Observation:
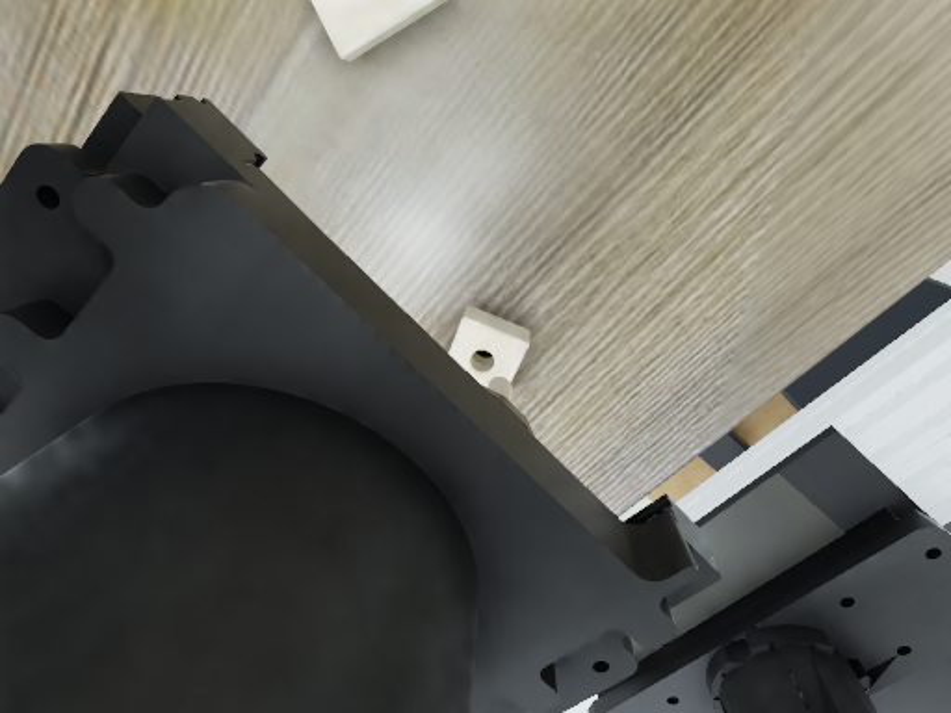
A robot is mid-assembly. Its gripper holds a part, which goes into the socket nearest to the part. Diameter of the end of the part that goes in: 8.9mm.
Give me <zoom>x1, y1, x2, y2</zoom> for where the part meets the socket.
<zoom>390, 280, 580, 470</zoom>
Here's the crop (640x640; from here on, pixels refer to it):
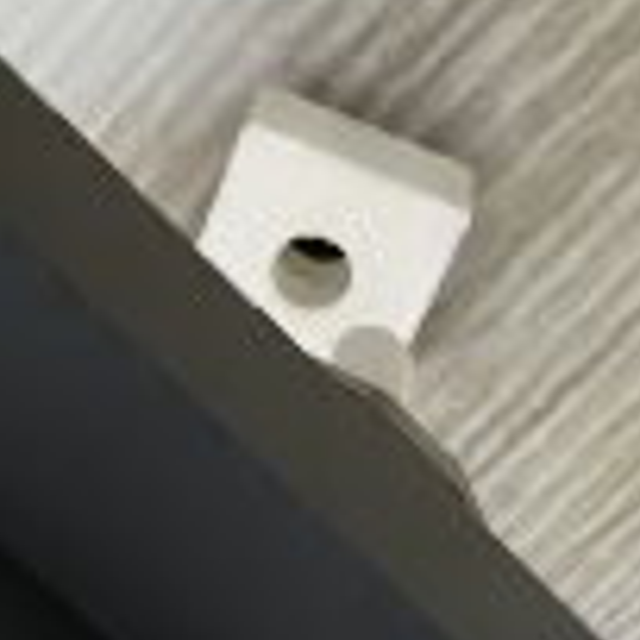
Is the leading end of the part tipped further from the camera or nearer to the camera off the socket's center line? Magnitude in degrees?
Unclear from this view: probably between 23° nearer and 25° further. A closer look or another angle would help.
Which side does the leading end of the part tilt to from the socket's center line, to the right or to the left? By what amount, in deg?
Unclear from this view: probably between 39° left and 4° right. A closer look or another angle would help.
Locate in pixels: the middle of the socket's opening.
[311, 273]
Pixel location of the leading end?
[370, 360]
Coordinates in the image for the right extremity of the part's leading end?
[410, 368]
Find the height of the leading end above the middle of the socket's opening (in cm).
2.39 cm
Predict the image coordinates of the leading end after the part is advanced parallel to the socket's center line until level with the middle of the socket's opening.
[385, 272]
